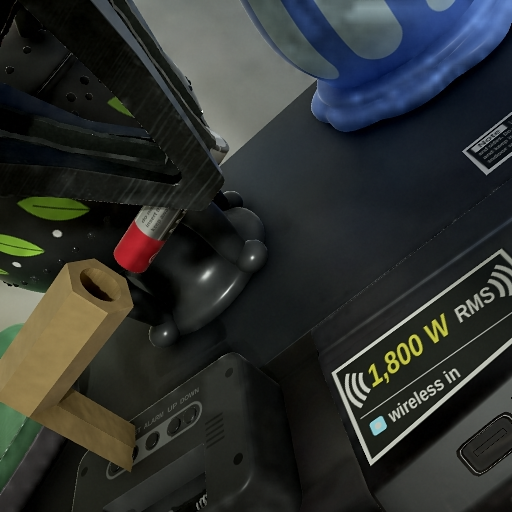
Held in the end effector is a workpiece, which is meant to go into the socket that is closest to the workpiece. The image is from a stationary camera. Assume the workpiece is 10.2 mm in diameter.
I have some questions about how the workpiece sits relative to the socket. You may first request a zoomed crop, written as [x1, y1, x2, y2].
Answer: [0, 160, 220, 380]
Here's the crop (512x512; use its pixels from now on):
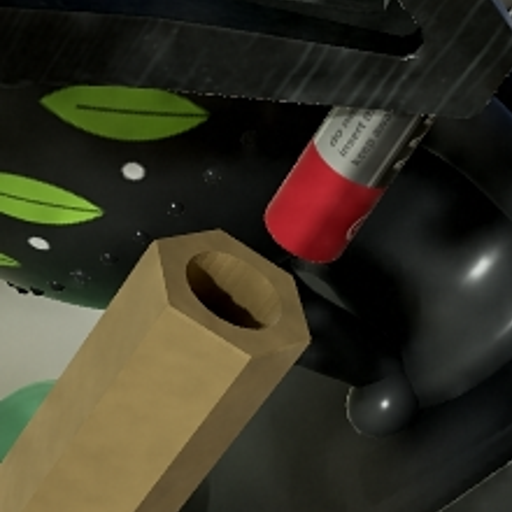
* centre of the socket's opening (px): (234, 289)
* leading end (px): (296, 242)
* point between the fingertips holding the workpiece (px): (484, 35)
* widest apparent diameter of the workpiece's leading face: 84 px
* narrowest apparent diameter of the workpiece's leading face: 44 px
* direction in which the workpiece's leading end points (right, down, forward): [-0.57, 0.71, 0.41]
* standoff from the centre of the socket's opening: 16.3 mm
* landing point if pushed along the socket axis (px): (229, 332)
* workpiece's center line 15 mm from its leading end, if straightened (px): (363, 152)
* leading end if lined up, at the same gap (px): (299, 201)

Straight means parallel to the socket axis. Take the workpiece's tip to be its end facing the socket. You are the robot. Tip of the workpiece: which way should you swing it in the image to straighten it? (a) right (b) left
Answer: b

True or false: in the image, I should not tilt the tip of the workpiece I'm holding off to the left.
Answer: False

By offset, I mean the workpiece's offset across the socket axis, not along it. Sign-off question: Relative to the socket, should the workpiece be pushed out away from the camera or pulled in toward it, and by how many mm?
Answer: Out away from the camera, 8.1 mm

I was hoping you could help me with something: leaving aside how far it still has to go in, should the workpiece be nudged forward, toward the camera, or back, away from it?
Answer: back
